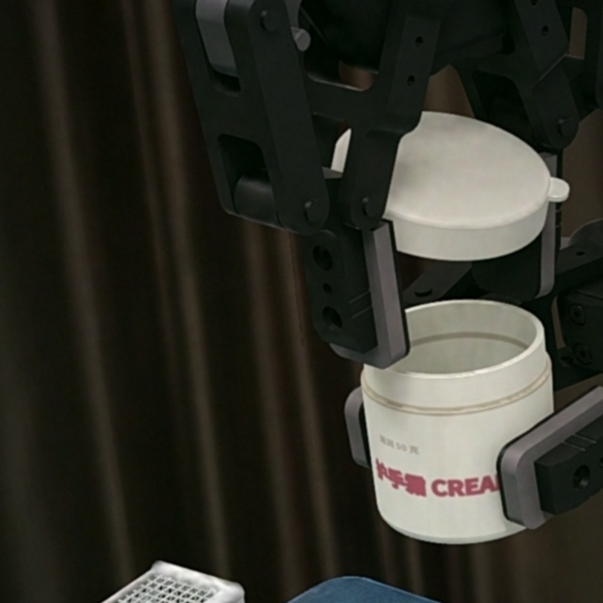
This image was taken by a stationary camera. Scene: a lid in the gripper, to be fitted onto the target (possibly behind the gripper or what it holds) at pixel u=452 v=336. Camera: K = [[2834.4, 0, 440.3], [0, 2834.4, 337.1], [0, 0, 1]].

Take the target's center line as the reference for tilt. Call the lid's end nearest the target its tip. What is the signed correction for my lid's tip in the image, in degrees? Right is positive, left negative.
13°
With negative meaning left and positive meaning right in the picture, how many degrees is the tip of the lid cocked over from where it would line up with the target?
-13°
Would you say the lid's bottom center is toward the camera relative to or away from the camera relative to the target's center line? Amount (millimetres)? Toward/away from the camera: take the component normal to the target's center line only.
away, 0.2 mm
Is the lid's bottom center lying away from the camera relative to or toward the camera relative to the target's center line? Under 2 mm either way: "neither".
neither
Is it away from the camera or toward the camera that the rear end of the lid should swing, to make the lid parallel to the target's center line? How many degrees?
away, 10 deg
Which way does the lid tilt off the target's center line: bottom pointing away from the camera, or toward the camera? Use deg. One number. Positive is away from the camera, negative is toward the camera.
10
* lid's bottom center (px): (437, 201)
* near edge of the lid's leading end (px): (438, 260)
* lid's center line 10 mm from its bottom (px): (442, 166)
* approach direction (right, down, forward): [0.09, 0.91, 0.41]
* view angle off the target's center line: 66 deg
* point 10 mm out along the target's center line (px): (449, 299)
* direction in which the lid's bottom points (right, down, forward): [-0.14, 0.82, 0.55]
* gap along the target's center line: 36.0 mm
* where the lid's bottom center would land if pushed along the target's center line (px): (450, 336)
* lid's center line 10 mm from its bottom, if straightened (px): (433, 163)
